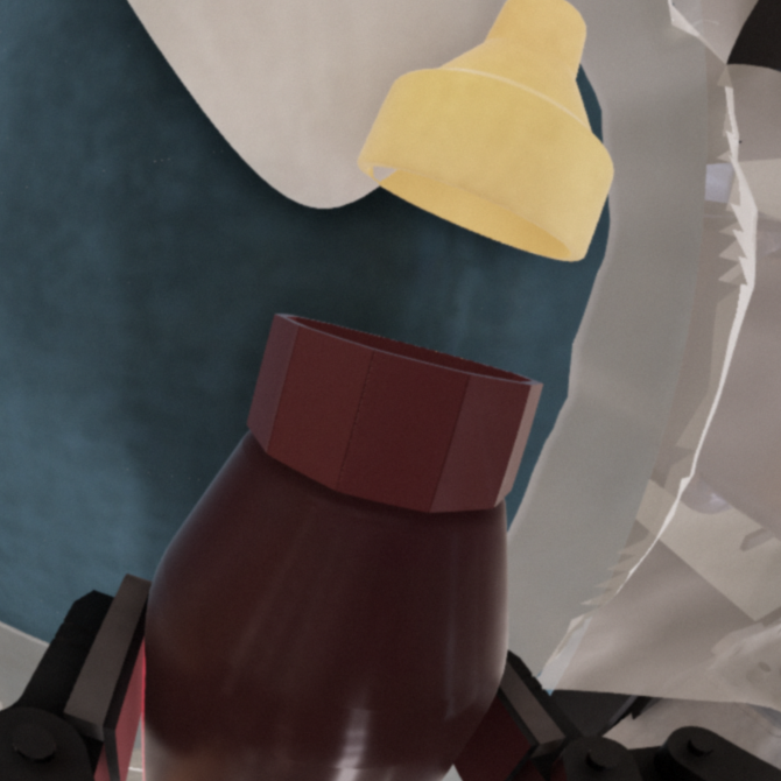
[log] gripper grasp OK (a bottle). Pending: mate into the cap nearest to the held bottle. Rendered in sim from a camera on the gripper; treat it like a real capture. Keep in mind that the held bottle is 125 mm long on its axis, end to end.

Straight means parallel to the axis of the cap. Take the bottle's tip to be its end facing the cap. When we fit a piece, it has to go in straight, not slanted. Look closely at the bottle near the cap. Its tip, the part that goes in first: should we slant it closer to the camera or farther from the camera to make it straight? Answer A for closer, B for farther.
A
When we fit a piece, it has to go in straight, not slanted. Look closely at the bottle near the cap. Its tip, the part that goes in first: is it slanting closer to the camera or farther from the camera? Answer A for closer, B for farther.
B
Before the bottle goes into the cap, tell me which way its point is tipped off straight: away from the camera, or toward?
Away
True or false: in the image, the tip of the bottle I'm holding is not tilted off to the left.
False
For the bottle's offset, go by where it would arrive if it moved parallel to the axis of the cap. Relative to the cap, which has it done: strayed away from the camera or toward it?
toward
